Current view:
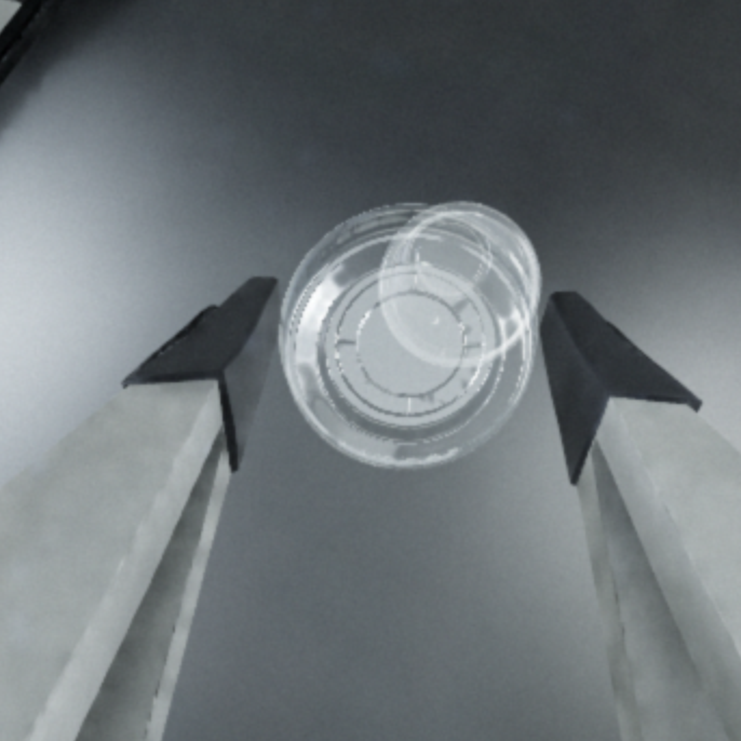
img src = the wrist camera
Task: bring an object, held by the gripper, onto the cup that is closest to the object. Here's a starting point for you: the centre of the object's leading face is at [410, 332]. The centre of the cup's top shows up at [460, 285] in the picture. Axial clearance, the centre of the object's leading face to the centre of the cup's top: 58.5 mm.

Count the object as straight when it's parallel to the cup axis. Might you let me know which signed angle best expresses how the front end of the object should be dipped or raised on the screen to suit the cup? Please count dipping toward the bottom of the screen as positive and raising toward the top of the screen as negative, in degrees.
+7°
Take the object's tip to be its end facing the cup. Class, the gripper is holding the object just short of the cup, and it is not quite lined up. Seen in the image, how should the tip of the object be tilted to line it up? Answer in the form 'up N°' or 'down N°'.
down 7°
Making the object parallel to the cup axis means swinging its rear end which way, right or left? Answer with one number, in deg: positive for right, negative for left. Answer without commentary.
1
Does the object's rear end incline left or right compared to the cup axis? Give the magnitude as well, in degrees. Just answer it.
1 deg left
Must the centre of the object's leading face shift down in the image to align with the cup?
yes
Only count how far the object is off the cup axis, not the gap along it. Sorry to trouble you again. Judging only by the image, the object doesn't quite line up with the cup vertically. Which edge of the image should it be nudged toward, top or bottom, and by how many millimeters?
Bottom, 6.3 mm
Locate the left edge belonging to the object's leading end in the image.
[276, 335]
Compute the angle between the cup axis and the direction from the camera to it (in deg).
15
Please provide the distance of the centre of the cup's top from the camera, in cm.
19.7 cm
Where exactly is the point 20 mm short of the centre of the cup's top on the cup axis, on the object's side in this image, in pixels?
[469, 306]
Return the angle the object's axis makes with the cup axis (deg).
7
